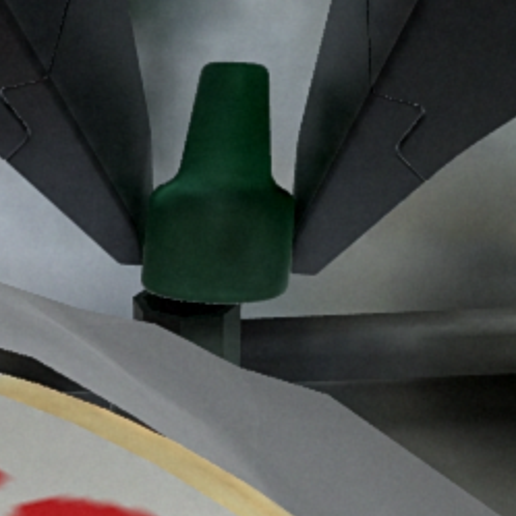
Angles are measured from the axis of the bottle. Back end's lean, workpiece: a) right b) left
a
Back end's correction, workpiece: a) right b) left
b
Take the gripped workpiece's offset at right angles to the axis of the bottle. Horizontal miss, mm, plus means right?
4.0 mm
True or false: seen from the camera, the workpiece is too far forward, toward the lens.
True
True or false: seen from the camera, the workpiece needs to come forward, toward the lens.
False
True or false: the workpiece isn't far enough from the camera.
True
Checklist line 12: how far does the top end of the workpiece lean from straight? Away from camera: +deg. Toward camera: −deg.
10.7°
